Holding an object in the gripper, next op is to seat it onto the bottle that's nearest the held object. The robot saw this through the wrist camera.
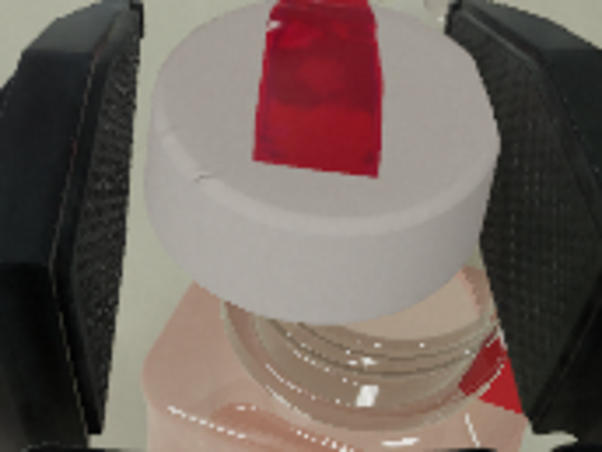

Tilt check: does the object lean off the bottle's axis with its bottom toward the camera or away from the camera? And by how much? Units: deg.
toward, 1 degree

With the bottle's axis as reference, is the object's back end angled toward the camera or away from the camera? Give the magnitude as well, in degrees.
away, 1 degree
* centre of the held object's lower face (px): (317, 184)
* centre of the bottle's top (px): (393, 229)
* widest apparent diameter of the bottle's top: 281 px
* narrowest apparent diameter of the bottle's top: 211 px
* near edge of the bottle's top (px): (368, 345)
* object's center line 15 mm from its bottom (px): (330, 88)
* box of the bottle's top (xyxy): [251, 130, 529, 347]
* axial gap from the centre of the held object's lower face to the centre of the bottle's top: 8 mm
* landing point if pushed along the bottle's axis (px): (309, 225)
